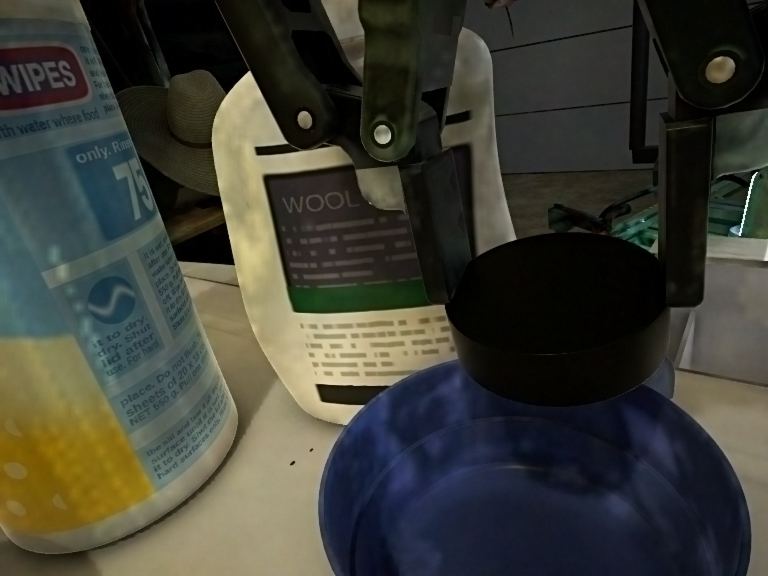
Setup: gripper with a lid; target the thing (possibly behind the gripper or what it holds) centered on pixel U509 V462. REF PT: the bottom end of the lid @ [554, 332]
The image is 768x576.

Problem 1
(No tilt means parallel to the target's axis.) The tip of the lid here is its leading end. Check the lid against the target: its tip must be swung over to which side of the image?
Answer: Left

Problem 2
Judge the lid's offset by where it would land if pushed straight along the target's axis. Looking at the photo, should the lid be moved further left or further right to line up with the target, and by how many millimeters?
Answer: Further left, 13 mm

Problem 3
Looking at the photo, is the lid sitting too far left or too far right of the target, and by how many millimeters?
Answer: Too far right, 13 mm

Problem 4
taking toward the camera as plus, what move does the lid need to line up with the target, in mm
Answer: +7 mm

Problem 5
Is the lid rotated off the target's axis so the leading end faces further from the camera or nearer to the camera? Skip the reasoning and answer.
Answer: further

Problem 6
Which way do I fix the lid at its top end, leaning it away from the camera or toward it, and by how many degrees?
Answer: Away from the camera, 7°
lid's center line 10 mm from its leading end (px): [550, 299]
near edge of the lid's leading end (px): [566, 408]
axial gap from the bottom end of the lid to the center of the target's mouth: 36 mm
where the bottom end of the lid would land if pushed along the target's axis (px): [559, 444]
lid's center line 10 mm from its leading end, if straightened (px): [553, 296]
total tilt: 8 degrees
